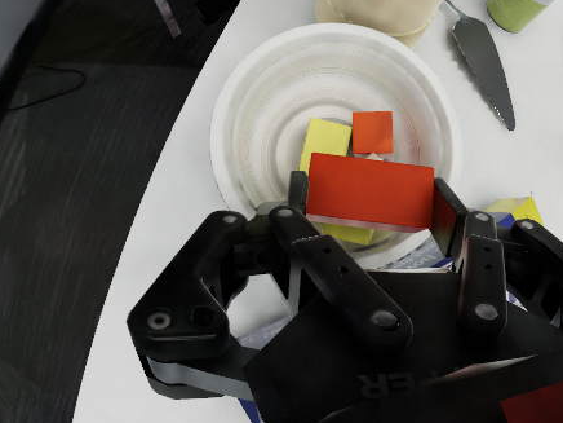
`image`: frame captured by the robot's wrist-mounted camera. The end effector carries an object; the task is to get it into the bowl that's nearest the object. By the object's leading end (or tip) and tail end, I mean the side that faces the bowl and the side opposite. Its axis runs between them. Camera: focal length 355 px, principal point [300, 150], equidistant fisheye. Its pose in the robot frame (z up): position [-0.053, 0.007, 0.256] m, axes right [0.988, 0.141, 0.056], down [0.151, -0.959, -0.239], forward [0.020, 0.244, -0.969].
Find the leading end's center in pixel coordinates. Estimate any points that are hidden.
[363, 200]

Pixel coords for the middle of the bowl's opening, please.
[343, 135]

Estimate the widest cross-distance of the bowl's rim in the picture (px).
231 px

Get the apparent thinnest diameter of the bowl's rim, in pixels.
220 px

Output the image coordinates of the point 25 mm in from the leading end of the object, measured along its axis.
[371, 189]

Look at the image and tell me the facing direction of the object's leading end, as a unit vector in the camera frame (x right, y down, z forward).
[0.04, 0.33, 0.94]

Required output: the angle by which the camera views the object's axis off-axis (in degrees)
14°

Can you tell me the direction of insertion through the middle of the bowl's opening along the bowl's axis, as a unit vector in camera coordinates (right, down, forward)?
[-0.06, 0.24, 0.97]

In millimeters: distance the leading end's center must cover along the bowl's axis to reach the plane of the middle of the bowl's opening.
14.6 mm

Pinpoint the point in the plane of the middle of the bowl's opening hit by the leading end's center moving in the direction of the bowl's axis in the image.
[357, 203]

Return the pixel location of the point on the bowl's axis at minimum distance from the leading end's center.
[348, 127]

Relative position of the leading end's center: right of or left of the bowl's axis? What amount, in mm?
right, 7.0 mm

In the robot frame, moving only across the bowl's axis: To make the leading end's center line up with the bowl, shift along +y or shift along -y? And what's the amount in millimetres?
+y, 37.9 mm

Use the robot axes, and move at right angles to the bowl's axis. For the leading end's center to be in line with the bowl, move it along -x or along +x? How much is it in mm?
-x, 12.5 mm

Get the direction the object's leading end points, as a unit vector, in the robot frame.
[0.11, -0.08, -0.99]

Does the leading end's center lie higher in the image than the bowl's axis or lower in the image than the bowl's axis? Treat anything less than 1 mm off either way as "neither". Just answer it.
lower

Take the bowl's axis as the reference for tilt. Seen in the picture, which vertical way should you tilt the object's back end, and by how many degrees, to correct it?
Down, 5°

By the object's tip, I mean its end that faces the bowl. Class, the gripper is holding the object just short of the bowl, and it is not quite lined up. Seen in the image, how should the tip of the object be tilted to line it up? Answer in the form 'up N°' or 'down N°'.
up 5°

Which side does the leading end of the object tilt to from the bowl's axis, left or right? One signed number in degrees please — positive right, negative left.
5

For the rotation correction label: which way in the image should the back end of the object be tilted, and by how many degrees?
Right, 5°

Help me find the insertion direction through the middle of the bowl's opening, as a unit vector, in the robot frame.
[0.00, 0.00, -1.00]

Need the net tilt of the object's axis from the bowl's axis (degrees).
8°
